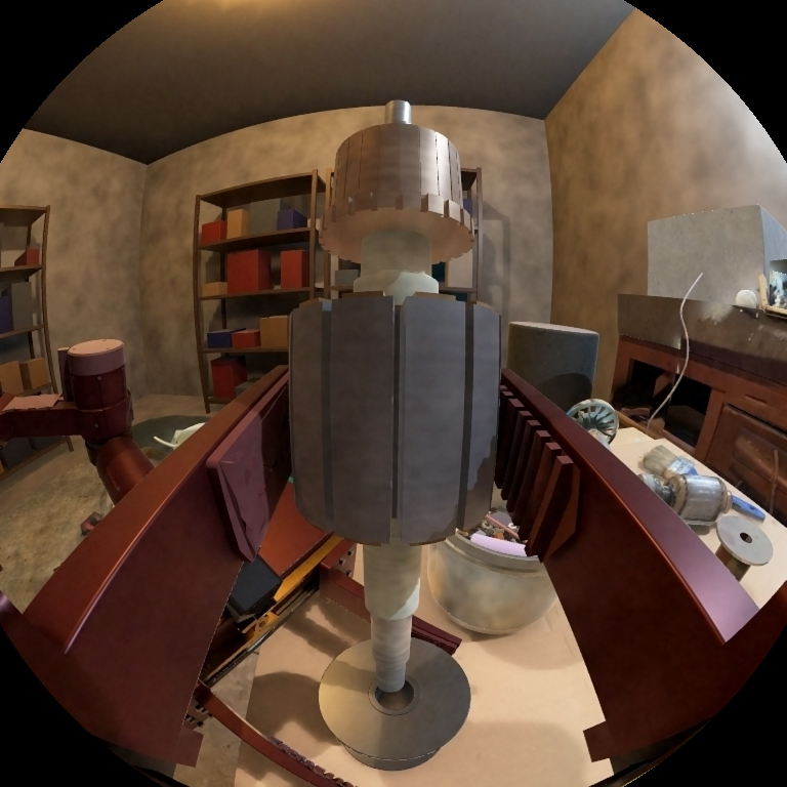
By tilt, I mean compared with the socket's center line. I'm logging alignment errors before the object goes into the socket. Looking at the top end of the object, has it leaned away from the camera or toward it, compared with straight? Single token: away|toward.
away

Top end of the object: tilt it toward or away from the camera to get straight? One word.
toward

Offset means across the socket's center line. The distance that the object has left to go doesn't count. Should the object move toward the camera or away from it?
toward

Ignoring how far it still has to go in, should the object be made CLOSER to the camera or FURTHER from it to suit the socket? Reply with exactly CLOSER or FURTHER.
CLOSER

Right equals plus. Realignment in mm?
1.7 mm

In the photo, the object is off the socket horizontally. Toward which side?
The left side

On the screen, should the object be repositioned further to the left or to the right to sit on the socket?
It should be repositioned further to the right.
